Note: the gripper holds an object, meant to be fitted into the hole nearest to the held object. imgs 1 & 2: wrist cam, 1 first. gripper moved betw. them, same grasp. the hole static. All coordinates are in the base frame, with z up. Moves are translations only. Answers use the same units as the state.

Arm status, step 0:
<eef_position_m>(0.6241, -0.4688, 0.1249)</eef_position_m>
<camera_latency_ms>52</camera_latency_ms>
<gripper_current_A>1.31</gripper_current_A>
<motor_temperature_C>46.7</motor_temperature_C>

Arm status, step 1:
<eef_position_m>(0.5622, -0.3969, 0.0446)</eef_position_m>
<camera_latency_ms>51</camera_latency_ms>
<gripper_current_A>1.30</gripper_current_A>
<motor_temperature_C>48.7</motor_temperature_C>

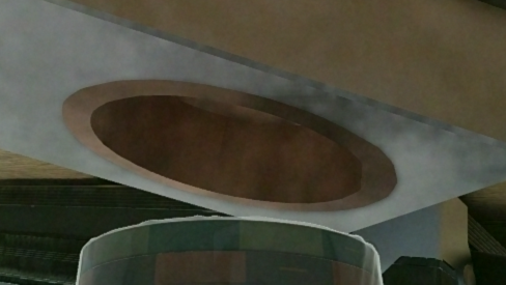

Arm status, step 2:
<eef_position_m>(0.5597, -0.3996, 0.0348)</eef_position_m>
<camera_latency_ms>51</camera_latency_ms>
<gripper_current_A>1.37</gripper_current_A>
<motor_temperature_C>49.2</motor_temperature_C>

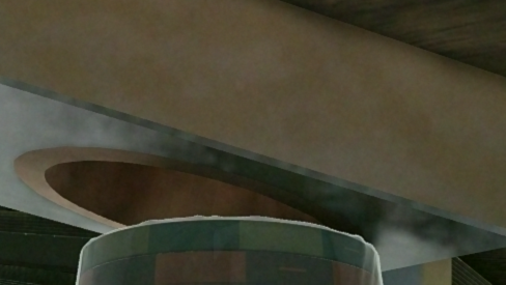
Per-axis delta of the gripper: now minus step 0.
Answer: (-0.0644, 0.0692, -0.0901)

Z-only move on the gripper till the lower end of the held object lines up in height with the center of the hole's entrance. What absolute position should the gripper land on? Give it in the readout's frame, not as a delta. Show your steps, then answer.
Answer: Now at (0.5597, -0.3996, 0.0348)
Move by (0.0000, 0.0000, -0.0046)
x: 0.5597 + 0.0000 = 0.5597
y: -0.3996 + 0.0000 = -0.3996
z: 0.0348 - 0.0046 = 0.0302
Final answer: (0.5597, -0.3996, 0.0302)

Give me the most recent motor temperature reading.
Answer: 49.2 C
